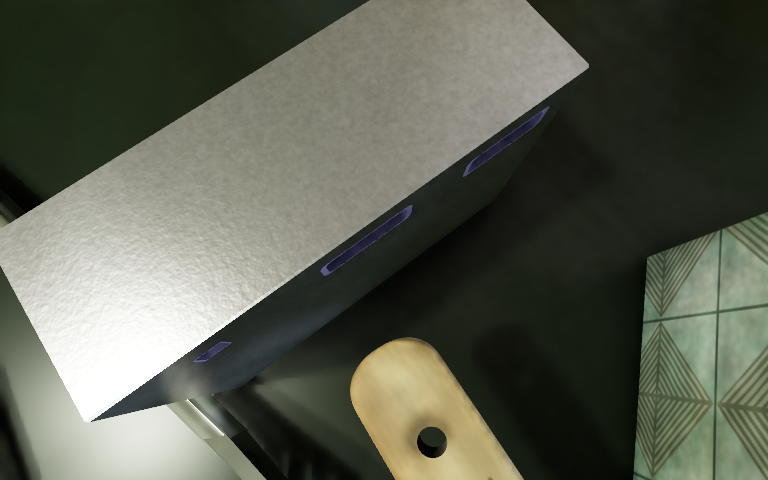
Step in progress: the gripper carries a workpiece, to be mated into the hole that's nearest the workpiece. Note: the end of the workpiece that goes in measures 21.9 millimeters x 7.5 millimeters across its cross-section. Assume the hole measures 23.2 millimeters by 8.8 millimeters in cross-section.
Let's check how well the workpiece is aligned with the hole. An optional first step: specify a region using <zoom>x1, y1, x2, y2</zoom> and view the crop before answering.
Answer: <zoom>130, 100, 510, 480</zoom>
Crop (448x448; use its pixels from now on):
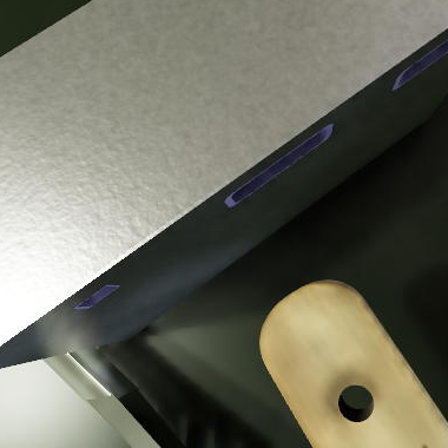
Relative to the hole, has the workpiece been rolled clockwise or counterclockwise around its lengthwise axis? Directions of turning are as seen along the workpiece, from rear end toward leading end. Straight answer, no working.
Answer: Counterclockwise
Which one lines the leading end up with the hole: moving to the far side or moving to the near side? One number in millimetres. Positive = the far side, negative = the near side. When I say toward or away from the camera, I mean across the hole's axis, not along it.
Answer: 1
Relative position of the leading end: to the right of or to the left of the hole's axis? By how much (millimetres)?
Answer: 13 mm left
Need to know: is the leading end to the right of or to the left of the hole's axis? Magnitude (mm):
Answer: 13 mm left
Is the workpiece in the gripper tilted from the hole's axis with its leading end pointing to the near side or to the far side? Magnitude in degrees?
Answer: 1° to the near side
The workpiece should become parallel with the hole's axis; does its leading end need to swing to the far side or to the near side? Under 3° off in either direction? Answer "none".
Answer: none
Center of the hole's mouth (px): (280, 166)
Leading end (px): (291, 293)
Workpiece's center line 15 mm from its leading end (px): (336, 363)
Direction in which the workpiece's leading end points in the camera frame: [-0.55, -0.81, 0.19]
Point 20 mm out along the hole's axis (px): (341, 246)
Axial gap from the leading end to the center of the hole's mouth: 21 mm
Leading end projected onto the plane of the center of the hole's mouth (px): (226, 203)
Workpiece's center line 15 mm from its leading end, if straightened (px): (340, 361)
